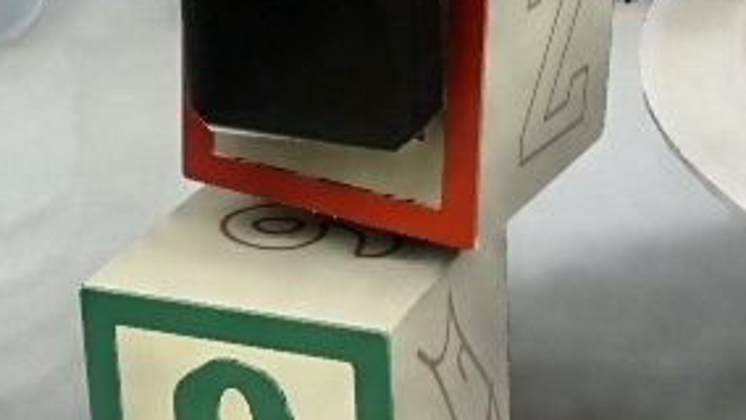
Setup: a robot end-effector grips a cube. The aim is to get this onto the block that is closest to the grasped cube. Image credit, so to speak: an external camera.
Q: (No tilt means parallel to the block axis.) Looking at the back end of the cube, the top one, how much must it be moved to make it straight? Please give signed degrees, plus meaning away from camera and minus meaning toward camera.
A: +2.5°

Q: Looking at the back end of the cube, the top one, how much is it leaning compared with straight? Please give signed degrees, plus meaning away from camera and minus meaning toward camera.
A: -2.5°

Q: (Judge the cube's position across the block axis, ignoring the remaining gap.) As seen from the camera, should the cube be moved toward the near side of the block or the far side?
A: near

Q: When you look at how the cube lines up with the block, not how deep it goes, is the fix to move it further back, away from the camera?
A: No

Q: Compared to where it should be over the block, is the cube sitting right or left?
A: right

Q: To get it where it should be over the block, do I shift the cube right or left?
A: left

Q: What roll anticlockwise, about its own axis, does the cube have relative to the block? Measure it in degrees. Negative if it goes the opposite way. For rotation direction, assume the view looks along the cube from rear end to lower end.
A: -5.2

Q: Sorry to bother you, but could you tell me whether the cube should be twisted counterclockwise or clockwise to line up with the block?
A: Counterclockwise

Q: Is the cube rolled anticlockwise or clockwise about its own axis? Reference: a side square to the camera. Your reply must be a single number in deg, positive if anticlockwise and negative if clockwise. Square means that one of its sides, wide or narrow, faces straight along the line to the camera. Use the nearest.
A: -25.5

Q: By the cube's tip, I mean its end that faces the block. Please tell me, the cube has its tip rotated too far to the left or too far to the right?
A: Too far to the left.

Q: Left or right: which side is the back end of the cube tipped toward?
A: Right
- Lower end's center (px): (398, 157)
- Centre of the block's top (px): (298, 240)
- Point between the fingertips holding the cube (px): (393, 65)
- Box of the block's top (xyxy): [74, 164, 509, 333]
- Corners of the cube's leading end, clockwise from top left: (180, 179), (335, 78), (605, 136), (474, 254)
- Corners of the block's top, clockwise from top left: (74, 285), (225, 164), (509, 197), (389, 333)
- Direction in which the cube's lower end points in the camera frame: [0.00, 0.94, 0.34]
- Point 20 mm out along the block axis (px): (287, 32)
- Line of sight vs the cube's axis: 66.7 degrees
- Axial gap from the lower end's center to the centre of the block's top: 4.3 mm
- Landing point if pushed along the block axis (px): (399, 200)
